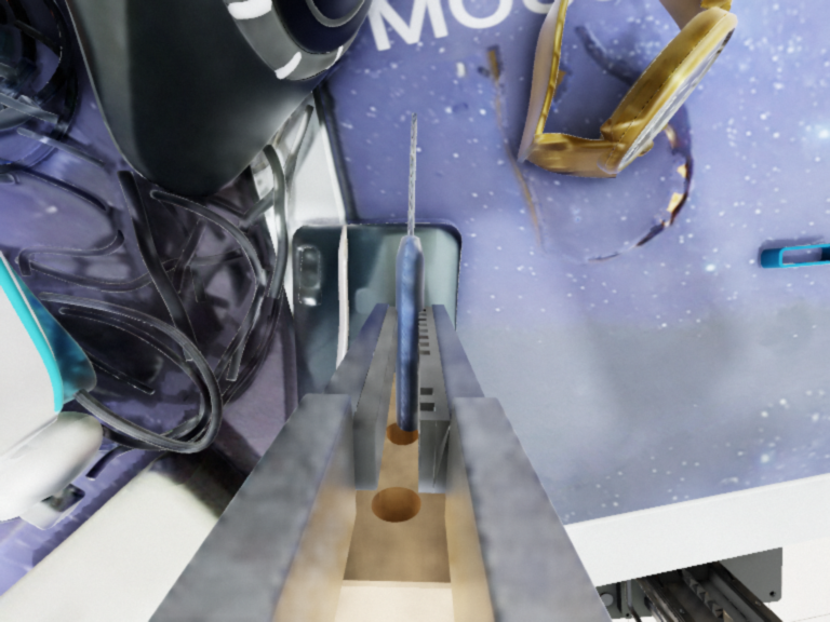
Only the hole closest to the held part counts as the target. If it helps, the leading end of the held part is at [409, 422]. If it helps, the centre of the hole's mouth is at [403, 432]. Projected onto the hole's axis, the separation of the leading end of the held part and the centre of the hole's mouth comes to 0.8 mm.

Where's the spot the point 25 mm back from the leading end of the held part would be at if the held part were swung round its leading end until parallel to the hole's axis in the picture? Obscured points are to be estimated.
[410, 340]
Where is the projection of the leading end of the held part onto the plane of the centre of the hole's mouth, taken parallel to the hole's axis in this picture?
[409, 425]
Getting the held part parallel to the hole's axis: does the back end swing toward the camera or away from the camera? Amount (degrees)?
Away, 4 degrees
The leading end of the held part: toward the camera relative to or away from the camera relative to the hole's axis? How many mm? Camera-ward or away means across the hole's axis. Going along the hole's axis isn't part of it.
Away, 4.7 mm
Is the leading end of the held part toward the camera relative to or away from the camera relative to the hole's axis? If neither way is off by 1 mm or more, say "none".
Away
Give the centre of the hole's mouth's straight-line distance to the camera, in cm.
9.8 cm
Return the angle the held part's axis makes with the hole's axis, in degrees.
4 degrees
